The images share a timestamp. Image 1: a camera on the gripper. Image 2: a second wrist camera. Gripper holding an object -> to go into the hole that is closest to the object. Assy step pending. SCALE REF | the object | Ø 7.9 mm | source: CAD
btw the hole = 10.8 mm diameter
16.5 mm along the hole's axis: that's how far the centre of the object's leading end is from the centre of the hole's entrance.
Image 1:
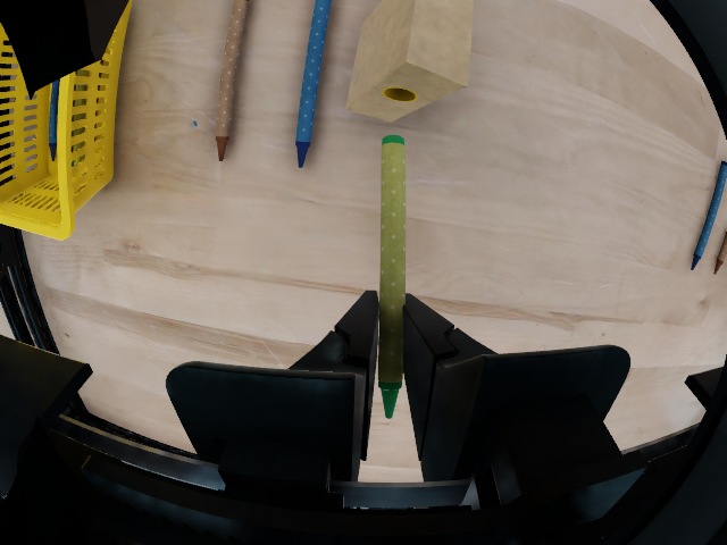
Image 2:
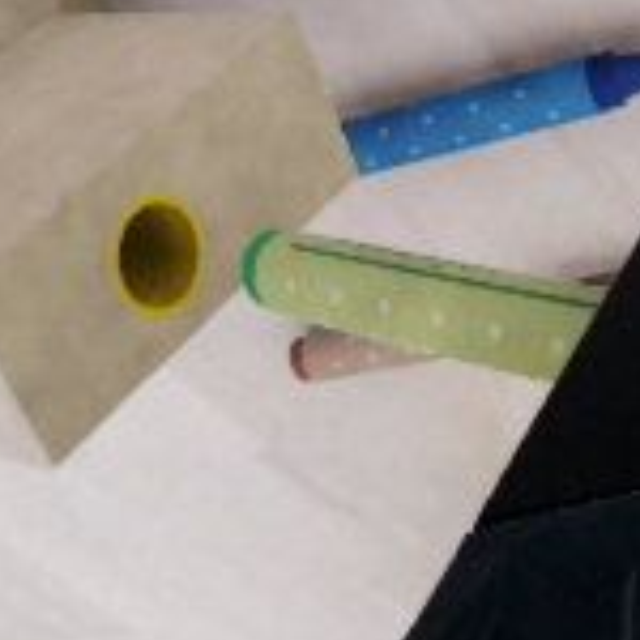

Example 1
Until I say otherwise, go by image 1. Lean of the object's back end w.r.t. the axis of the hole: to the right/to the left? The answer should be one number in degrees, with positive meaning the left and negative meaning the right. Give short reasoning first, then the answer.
Leading end at [393, 139]
50 mm back along its center line: [392, 291]
If it were straight, that would be at [369, 287]
The difference has a component of 22.8 px to the right
At about 3.12 px/mm, that's 22.8 / 3.12 = 7.3 mm
Its back end leans asin(7.3 / 50) = 8° that way, so its leading end points to the left
Final answer: -8
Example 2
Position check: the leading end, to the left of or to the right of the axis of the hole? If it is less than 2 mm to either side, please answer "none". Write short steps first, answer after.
Leading end at [393, 139], hole at [399, 94]
Gap along the axis ≈ 16.5 mm
Pushed straight in, it lands at [400, 94]
Its miss has a component of 0.2 px to the right
Scale that way ≈ 2.95 px/mm
Offset = 0.2 / 2.95 = 0.1 mm
Final answer: none
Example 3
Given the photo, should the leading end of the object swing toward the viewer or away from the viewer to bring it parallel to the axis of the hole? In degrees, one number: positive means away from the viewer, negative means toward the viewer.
-8
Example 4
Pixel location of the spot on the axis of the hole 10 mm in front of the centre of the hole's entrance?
[395, 121]
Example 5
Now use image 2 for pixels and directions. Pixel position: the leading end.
[273, 268]
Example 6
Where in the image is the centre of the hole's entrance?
[159, 255]
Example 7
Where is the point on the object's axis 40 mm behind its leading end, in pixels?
[560, 332]
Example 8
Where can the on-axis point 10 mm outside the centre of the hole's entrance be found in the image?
[226, 264]
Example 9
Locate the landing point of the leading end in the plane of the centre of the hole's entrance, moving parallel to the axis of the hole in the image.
[159, 254]
